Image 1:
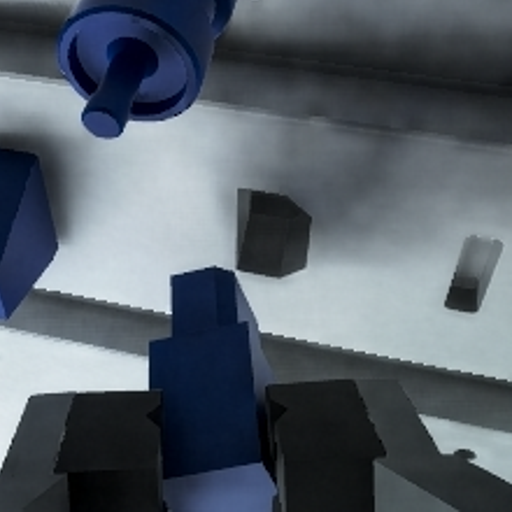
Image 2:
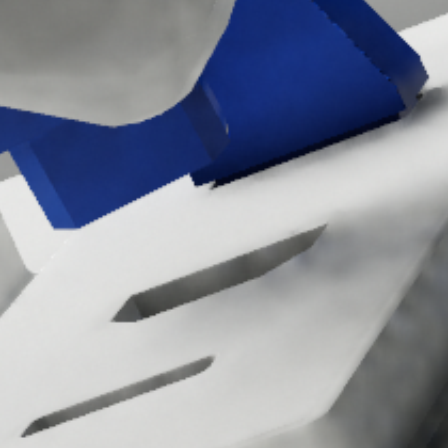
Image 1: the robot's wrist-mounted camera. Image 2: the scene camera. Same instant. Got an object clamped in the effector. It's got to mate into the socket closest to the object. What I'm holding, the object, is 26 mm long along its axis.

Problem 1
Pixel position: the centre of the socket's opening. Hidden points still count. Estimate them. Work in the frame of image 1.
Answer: [269, 236]

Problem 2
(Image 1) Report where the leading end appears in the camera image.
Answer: [217, 304]

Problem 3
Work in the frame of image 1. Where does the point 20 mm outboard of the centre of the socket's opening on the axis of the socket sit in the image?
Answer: [243, 369]

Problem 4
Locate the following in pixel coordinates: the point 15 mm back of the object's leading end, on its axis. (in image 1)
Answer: [224, 412]

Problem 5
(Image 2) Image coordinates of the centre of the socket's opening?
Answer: [217, 275]

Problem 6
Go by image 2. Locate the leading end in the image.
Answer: [139, 175]

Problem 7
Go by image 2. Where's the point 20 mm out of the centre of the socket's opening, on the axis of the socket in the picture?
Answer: [117, 57]

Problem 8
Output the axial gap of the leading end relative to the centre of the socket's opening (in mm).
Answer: 9.1

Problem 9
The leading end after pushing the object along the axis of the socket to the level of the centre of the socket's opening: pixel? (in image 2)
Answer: [184, 272]

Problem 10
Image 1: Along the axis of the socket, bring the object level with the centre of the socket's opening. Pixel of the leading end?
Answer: [230, 250]

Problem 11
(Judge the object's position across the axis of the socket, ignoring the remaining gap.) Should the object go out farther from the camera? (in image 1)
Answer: No

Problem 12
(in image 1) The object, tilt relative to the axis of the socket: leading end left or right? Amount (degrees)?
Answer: 15° left

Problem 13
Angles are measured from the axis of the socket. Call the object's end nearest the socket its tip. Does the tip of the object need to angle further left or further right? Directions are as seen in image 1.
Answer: Further right

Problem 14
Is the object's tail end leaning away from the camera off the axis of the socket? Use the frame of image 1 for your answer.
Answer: no

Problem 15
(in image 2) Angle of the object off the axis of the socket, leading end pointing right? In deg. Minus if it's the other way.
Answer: 4

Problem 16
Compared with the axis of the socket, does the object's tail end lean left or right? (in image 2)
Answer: left

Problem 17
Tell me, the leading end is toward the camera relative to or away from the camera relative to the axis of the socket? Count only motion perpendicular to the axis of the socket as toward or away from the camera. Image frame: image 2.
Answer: away

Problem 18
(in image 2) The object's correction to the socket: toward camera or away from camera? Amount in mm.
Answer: Toward camera, 6.8 mm.
